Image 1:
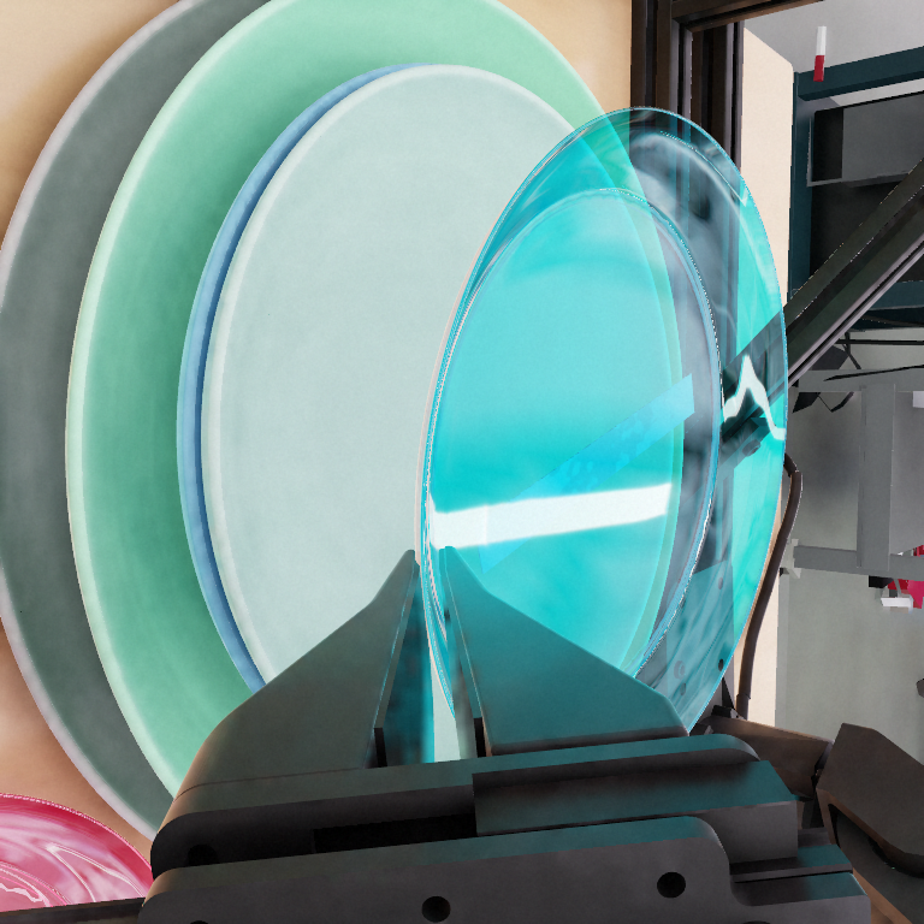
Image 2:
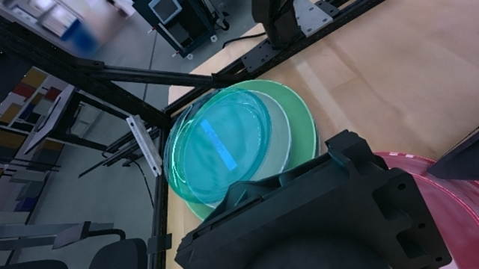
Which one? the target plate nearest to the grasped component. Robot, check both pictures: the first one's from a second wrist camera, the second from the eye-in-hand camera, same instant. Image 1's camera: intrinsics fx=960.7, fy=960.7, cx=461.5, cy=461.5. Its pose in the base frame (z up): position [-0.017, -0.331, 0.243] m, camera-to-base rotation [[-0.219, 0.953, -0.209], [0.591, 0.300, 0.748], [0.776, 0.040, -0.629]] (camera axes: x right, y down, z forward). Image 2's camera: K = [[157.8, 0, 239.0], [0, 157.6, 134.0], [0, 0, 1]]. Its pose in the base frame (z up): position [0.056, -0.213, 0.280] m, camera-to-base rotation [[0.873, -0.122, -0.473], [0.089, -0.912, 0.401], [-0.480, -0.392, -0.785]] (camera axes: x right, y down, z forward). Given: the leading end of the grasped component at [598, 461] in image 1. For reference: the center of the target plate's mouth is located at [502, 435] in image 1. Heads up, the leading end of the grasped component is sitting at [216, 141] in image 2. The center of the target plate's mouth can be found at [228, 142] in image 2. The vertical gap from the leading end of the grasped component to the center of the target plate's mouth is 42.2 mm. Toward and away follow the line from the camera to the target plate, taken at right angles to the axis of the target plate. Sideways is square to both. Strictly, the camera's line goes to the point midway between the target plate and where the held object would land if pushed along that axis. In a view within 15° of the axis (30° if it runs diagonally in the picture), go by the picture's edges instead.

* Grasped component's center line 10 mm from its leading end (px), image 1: [635, 466]
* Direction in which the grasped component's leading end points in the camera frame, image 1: [-0.77, -0.12, 0.63]
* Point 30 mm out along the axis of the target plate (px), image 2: [217, 135]
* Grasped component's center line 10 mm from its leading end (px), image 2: [212, 138]
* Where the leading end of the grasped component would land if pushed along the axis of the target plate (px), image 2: [232, 151]
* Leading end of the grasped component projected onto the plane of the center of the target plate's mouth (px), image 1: [462, 455]
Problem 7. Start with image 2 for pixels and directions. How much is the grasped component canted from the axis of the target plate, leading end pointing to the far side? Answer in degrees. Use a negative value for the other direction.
3.4
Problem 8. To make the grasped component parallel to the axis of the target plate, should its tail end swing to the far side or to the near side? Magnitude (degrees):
Far side, 3.4°
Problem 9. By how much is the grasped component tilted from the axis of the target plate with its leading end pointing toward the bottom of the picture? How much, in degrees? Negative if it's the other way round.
3.1
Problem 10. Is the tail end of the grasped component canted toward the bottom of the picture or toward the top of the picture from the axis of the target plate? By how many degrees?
Up, 3.1°
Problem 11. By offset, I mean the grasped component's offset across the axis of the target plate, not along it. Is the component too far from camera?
No
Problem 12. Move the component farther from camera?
Yes
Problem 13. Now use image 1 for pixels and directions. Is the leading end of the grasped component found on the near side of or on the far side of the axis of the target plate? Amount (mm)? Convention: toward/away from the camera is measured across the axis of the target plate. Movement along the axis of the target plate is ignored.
Near side, 17.9 mm
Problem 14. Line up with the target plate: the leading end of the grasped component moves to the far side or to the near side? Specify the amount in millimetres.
Far side, 17.9 mm
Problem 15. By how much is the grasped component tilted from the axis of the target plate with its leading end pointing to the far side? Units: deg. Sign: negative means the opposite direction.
0.5
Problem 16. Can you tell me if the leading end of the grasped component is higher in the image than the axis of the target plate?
No
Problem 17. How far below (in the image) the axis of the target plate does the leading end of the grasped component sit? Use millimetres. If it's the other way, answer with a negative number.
5.9
